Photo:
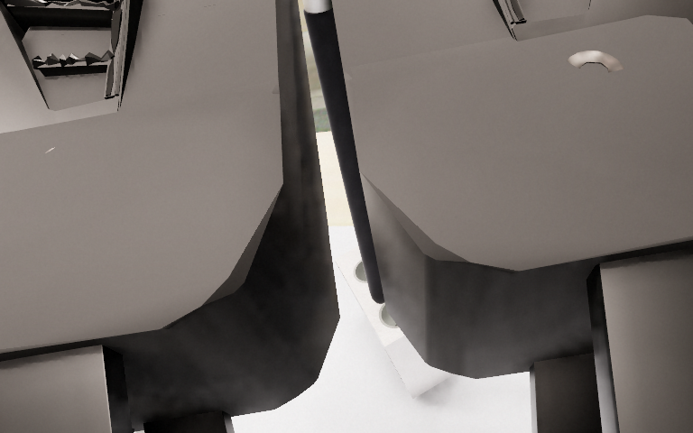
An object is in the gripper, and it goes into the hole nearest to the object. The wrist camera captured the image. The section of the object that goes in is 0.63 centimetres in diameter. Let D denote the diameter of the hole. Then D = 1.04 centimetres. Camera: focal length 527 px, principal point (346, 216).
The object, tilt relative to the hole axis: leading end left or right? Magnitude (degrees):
Left, 9°
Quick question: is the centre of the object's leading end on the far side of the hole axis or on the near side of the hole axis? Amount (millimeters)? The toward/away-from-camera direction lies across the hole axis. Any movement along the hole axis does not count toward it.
Far side, 4.8 mm
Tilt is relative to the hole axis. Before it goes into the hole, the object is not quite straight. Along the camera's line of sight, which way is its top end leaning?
Toward the camera
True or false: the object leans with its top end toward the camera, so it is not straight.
True
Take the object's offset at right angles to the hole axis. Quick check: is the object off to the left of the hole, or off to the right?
It's off to the left.
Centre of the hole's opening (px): (396, 312)
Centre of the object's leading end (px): (381, 300)
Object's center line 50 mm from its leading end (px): (358, 190)
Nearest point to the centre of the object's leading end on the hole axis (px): (394, 307)
